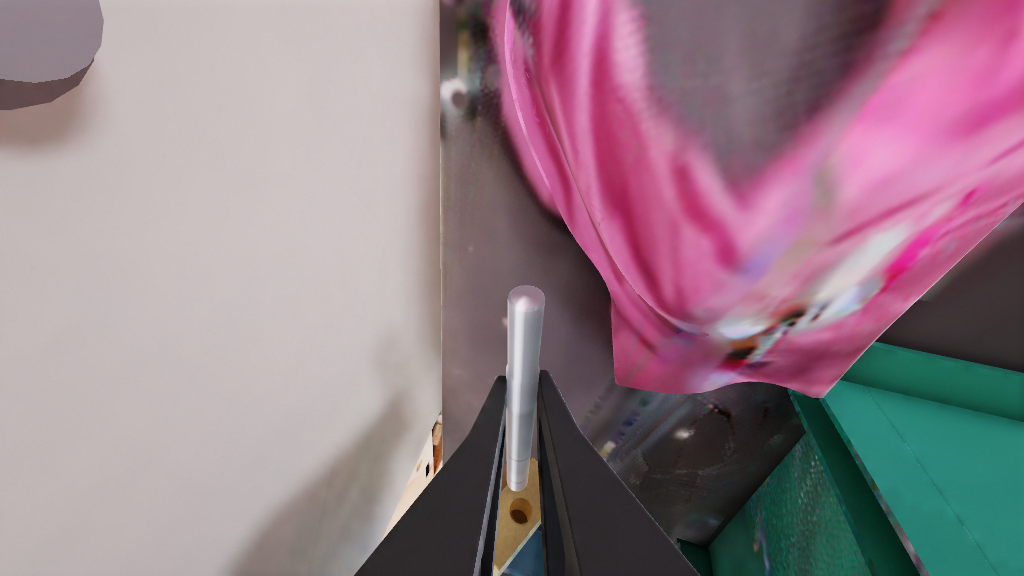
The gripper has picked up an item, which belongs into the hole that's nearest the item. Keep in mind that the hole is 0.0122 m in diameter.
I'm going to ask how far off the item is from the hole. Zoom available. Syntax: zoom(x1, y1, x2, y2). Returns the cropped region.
zoom(460, 430, 570, 540)
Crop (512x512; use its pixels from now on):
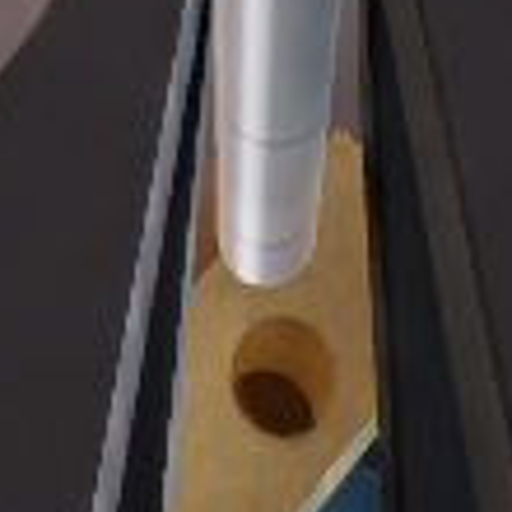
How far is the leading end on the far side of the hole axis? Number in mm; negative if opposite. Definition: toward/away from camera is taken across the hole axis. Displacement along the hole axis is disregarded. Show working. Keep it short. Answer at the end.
Leading end at [266, 234], hole at [283, 374]
Gap along the axis ≈ 15.6 mm
Pushed straight in, it lands at [254, 278]
Its miss has a component of 78.4 px away from the camera
Scale that way ≈ 9.36 px/mm
Offset = 78.4 / 9.36 = 8.4 mm
Answer: +8.4
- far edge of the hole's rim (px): [300, 318]
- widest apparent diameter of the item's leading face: 105 px
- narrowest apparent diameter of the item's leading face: 96 px
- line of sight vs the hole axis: 15 degrees
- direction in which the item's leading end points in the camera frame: [-0.01, 0.71, 0.70]
